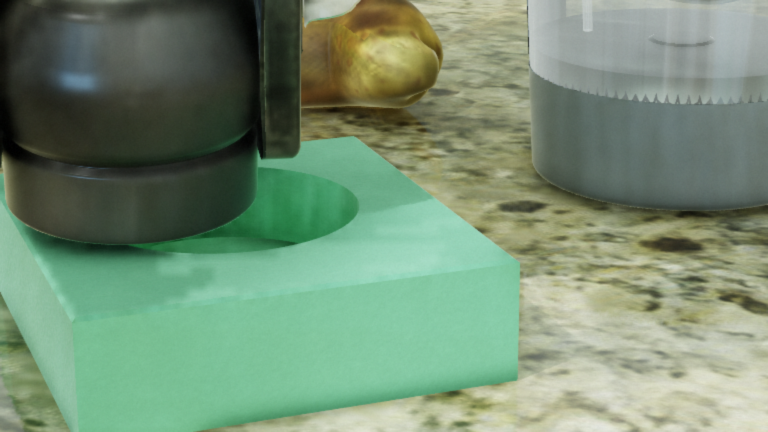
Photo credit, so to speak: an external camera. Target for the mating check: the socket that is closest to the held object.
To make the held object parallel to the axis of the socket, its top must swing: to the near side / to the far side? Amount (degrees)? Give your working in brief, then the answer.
Lower end at [132, 194]
30 mm back along its center line: [125, 42]
If it were straight, that would be at [125, 39]
The difference has a component of 3.2 px to the near side
At about 1.24 px/mm, that's 3.2 / 1.24 = 2.6 mm
Its top leans asin(2.6 / 30) = 5° that way, so its lower end points to the far side
Final answer: far side, 5°

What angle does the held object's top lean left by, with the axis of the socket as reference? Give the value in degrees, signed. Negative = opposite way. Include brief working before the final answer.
Lower end at [132, 194]
30 mm back along its center line: [125, 42]
If it were straight, that would be at [125, 39]
The difference has a component of 1.0 px right
At about 5.52 px/mm, that's 1.0 / 5.52 = 0.2 mm
Its top leans asin(0.2 / 30) = 0° that way
Final answer: 0

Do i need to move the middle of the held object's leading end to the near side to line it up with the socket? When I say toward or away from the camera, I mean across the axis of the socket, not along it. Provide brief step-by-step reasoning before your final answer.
Lower end at [132, 194], socket at [220, 206]
Gap along the axis ≈ 4.4 mm
Pushed straight in, it lands at [133, 217]
Its miss has a component of 6.7 px to the near side
Scale that way ≈ 1.64 px/mm
Offset = 6.7 / 1.64 = 4.1 mm
Final answer: no

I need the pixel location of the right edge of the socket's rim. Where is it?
[359, 201]

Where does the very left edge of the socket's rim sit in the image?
[79, 212]

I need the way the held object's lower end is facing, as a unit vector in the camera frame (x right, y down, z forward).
[-0.01, 0.92, 0.40]

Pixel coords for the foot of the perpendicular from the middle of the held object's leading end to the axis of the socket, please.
[219, 184]
